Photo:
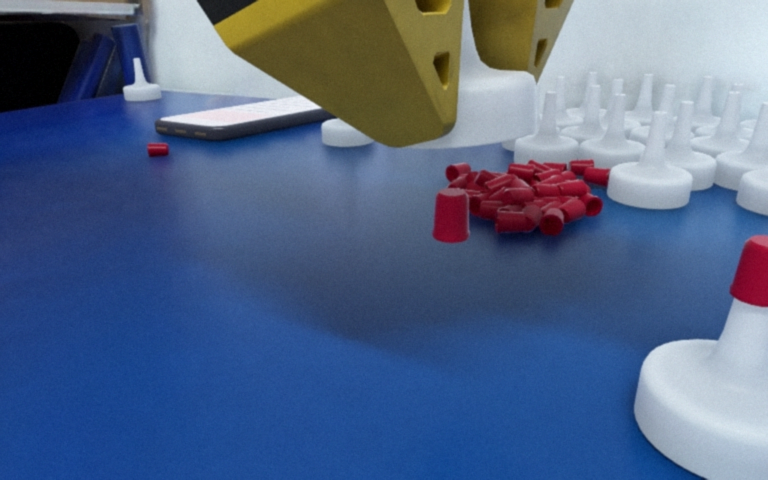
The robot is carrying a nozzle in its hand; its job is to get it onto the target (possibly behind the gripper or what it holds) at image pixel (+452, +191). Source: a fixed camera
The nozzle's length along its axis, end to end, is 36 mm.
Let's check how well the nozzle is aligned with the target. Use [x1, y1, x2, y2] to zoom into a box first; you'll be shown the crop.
[350, 30, 620, 300]
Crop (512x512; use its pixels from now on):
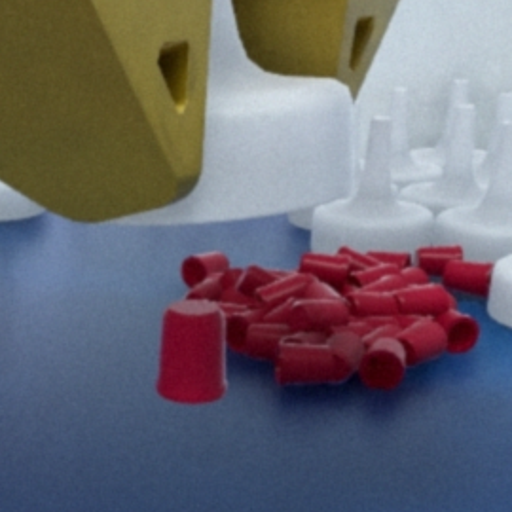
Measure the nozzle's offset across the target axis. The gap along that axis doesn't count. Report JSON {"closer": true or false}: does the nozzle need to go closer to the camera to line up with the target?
{"closer": true}
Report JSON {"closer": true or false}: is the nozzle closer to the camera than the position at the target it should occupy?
{"closer": false}
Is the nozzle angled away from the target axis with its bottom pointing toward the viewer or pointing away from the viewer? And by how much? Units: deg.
Toward, 3 deg
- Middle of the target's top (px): (193, 306)
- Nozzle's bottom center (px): (207, 197)
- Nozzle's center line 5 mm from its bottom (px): (204, 152)
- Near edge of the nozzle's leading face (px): (206, 223)
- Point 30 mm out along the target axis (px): (201, 36)
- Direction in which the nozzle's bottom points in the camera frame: [0.10, 0.94, 0.32]
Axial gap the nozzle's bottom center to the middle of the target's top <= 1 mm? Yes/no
No
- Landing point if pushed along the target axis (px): (203, 304)
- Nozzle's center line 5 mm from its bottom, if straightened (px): (208, 152)
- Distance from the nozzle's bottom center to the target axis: 2 mm
